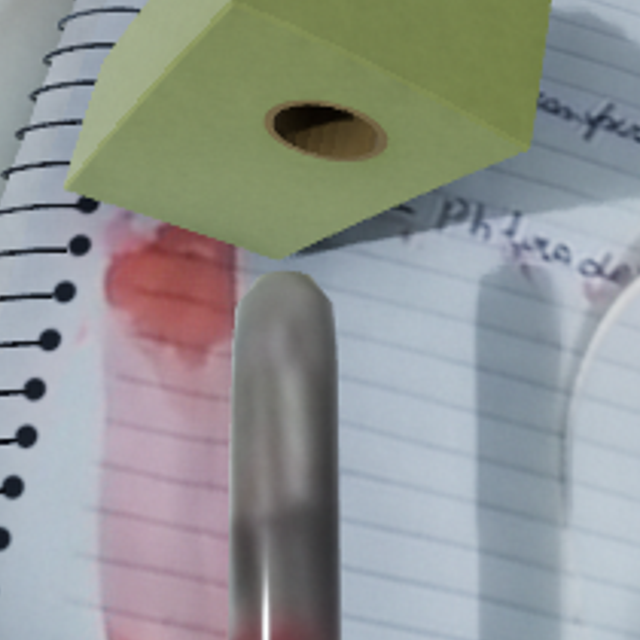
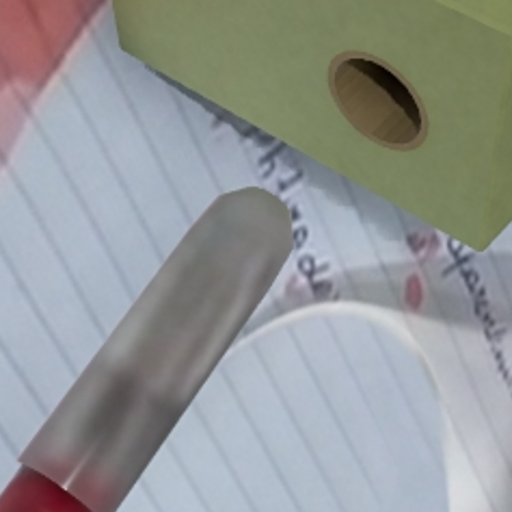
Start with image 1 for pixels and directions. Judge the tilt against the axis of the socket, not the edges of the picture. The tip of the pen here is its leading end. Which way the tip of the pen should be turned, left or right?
It should be turned to the right.
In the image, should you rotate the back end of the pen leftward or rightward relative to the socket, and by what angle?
Leftward, 11°
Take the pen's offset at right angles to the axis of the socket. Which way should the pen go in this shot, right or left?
It should go right.
